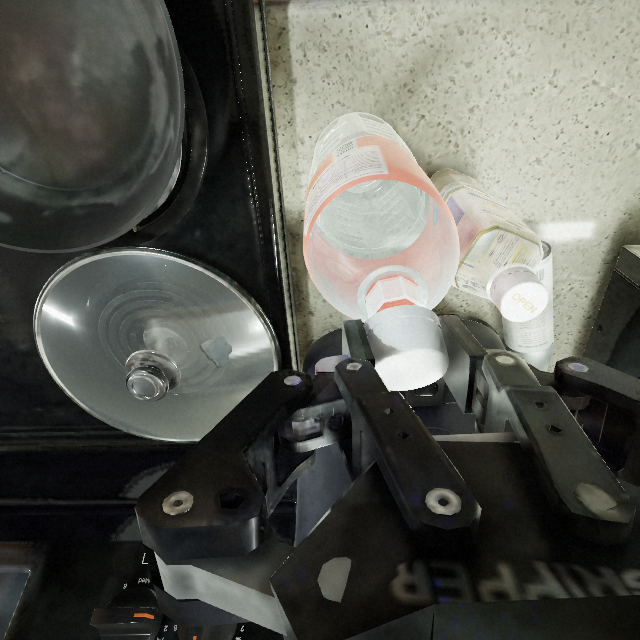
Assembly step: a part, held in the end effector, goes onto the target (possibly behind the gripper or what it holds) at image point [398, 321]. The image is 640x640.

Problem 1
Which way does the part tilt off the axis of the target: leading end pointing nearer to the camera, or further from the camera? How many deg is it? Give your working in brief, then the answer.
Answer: Leading end at (399, 328)
20 mm back along its center line: (408, 372)
If it were straight, that would be at (406, 360)
The difference has a component of 14.9 px further from the camera
At about 2.12 px/mm, that's 14.9 / 2.12 = 7.0 mm
Its back end leans asin(7.0 / 20) = 20° that way, so its leading end points nearer to the camera
Answer: 20° nearer
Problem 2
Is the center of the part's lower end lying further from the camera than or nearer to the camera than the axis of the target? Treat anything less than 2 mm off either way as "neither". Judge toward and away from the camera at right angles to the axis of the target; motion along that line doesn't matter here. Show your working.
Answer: Leading end at (399, 328), target at (398, 321)
Gap along the axis ≈ 9.0 mm
Pushed straight on, it lands at (396, 316)
Its miss has a component of 5.7 px nearer to the camera
Scale that way ≈ 1.99 px/mm
Offset = 5.7 / 1.99 = 2.9 mm
Answer: nearer
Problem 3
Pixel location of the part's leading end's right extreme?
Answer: (438, 320)
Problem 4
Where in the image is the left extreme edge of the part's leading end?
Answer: (361, 336)
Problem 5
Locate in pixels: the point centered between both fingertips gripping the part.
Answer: (398, 340)
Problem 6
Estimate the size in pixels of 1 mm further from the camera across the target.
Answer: 2.0
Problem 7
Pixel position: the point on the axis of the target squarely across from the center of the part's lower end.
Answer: (401, 334)
